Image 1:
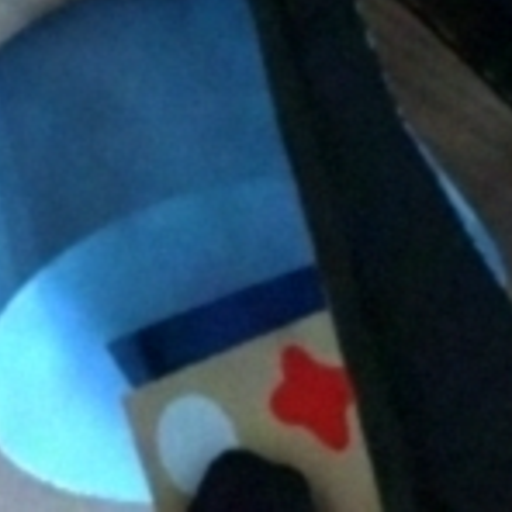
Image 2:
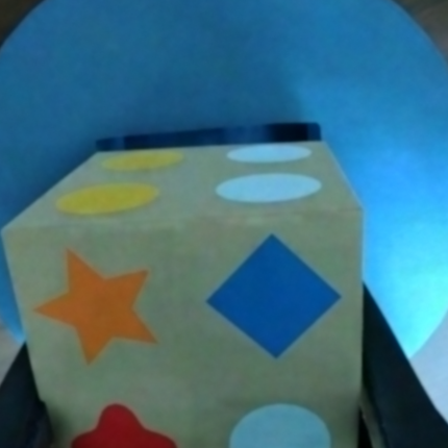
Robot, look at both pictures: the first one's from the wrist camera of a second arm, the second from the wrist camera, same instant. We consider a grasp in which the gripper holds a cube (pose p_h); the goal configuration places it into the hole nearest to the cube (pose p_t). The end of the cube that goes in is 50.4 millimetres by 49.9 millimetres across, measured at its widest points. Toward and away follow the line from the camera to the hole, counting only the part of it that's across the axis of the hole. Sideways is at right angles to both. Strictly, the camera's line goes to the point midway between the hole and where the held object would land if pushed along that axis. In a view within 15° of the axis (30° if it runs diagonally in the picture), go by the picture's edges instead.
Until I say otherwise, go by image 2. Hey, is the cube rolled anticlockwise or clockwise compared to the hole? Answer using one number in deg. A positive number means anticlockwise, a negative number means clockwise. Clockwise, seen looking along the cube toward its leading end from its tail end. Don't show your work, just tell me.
-1
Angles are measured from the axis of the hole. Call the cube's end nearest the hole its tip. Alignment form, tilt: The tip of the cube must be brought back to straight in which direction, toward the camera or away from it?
The tip must be brought back 2° toward the camera.
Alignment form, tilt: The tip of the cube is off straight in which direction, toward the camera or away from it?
The tip is off straight by 2° away from the camera.
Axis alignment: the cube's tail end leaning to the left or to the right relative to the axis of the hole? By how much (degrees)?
1° left
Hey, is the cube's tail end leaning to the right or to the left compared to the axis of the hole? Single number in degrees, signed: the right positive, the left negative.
-1
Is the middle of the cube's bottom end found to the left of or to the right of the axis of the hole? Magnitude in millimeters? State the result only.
0.4 mm right
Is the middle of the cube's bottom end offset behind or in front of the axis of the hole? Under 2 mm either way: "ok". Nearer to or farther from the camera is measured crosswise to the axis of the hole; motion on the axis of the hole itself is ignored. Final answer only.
ok
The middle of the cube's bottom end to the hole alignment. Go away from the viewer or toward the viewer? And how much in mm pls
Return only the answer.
0.9 mm toward
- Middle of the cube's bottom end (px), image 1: (254, 403)
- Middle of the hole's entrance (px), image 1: (241, 360)
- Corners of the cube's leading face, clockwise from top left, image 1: (116, 391), (330, 299), (383, 415), (187, 496)
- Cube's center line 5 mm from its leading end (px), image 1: (267, 432)
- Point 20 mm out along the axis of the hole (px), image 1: (289, 475)
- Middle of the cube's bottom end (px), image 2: (214, 253)
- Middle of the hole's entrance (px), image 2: (214, 236)
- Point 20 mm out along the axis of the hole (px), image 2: (210, 273)
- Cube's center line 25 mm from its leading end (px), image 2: (207, 302)
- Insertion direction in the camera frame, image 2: [0.05, -0.46, 0.89]
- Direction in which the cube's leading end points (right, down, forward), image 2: [0.07, -0.42, 0.91]
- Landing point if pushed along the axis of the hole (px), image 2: (216, 240)
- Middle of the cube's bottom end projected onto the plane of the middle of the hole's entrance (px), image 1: (237, 362)
